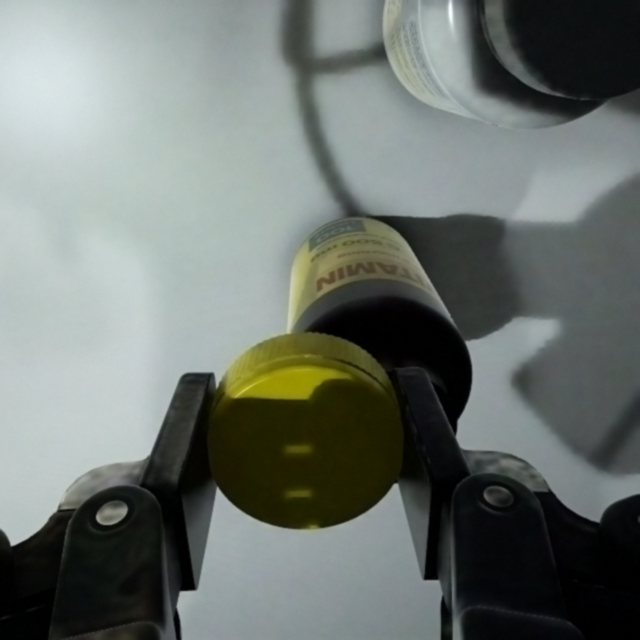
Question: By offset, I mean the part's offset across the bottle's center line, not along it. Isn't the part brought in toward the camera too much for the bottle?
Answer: Yes

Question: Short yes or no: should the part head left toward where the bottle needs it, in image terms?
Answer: No

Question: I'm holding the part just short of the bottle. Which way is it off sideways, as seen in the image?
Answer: Left.
